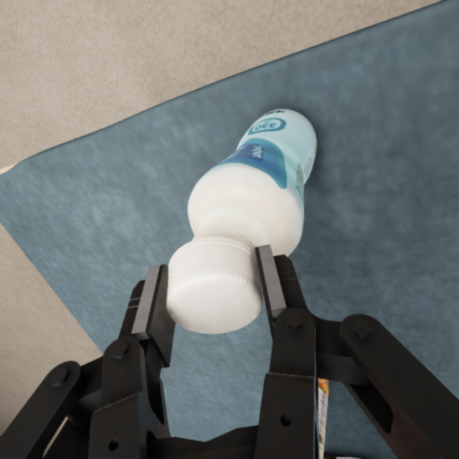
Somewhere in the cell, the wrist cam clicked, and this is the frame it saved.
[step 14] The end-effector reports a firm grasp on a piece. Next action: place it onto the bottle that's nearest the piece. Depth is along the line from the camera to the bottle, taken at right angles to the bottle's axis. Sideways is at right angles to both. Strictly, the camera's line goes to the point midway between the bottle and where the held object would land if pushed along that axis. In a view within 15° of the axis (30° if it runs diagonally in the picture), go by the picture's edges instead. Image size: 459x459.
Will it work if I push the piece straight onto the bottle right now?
No. Tilt the piece's back end 22.1 degrees to the left, pivoting on its leading end. Shift the piece 1.7 mm to the right. Then slide it straight on.
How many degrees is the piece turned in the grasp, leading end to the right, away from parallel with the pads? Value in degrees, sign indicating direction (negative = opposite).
-0.1
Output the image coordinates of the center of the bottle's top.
(224, 256)
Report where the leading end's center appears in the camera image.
(214, 269)
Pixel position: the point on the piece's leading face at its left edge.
(169, 260)
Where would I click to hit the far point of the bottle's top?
(212, 279)
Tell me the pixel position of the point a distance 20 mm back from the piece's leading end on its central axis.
(215, 307)
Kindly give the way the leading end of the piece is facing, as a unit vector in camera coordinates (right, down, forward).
[-0.07, -0.66, 0.75]
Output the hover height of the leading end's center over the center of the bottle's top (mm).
9.9 mm
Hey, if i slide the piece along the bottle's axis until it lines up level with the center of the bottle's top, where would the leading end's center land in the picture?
(221, 255)
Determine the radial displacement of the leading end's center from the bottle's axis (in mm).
1.7 mm
